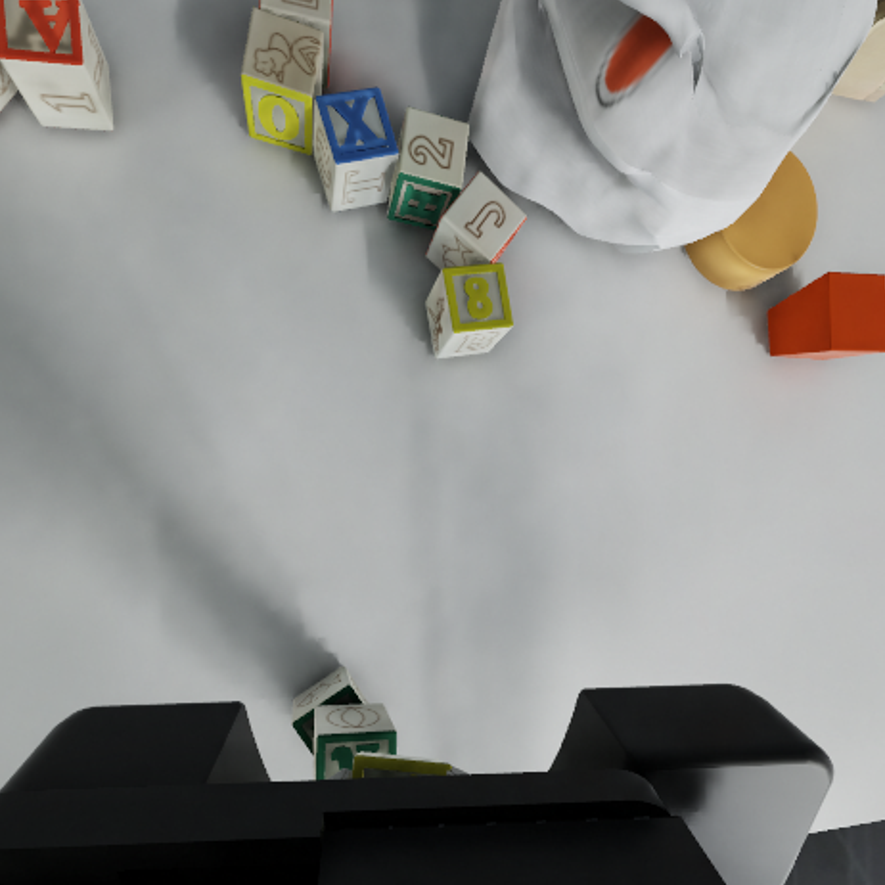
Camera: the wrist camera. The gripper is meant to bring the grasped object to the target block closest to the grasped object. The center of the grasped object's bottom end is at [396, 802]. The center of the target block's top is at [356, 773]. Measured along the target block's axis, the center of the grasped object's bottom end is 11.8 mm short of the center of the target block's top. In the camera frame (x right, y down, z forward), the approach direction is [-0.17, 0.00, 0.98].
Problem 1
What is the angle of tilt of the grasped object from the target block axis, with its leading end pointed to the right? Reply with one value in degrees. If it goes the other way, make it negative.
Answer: +3
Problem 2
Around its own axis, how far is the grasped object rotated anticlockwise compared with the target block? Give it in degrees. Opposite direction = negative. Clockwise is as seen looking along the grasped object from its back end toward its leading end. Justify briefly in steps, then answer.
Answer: Across its leading end, its midline runs from [353, 798] to [439, 807]
Matched to the target block, that would run from [353, 803] to [439, 801]
So it's rolled about 6° clockwise
Answer: -6
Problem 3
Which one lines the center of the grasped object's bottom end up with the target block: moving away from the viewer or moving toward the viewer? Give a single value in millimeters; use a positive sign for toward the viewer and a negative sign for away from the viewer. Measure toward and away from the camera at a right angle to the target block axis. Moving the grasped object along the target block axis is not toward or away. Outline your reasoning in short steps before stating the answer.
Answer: Leading end at [396, 802], target block at [356, 773]
Gap along the axis ≈ 11.8 mm
Pushed straight on, it lands at [390, 784]
Its miss has a component of 22.3 px away from the viewer
Scale that way ≈ 2.63 px/mm
Offset = 22.3 / 2.63 = 8.5 mm
Answer: +8.5
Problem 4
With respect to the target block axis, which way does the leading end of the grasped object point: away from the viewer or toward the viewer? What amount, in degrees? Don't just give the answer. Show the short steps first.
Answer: If it were straight, the grasped object would be seen about 32° from end-on
It's seen about 7° from end-on
Its back end leans 32 - 7 = 25° toward the viewer, so its leading end points away from the viewer
Answer: away, 25°
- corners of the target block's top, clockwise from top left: [315, 735], [398, 730], [396, 810], [314, 817]
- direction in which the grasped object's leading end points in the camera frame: [0.00, 0.40, 0.92]
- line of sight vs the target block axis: 28°
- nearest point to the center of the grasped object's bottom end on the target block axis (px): [360, 791]
